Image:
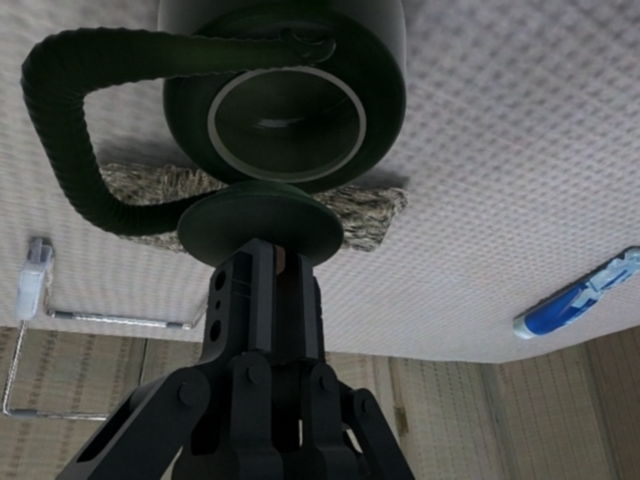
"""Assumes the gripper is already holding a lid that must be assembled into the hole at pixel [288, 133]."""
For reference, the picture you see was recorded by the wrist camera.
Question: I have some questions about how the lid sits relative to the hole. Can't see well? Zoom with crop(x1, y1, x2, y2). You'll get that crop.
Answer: crop(80, 20, 370, 310)
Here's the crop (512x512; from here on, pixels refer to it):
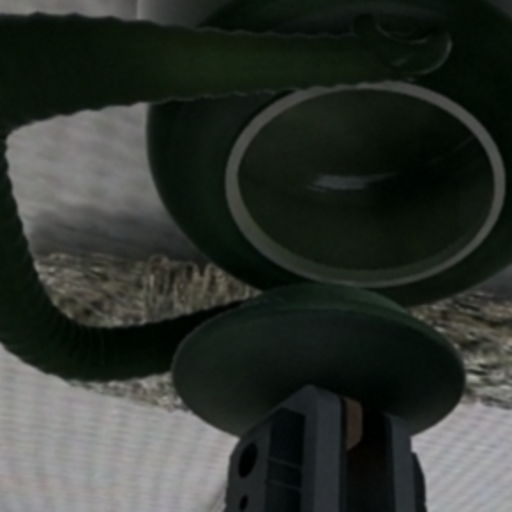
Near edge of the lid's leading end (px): (320, 281)

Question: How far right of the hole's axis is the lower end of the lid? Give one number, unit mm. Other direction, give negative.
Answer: -10

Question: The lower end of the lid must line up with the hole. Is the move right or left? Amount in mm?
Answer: Right, 10 mm
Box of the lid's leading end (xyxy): [226, 281, 419, 386]

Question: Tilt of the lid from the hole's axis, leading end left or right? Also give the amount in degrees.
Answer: Right, 1°

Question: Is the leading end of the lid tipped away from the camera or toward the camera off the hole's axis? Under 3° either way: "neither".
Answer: neither

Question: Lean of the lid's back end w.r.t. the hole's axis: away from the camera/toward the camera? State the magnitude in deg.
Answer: Away, 1°

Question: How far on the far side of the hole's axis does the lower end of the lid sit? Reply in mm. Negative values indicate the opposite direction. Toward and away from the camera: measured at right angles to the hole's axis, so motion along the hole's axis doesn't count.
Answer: 25
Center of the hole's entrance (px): (367, 201)
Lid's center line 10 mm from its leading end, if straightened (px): (324, 379)
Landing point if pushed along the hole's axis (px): (324, 277)
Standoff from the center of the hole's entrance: 18 mm
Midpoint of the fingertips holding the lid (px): (331, 451)
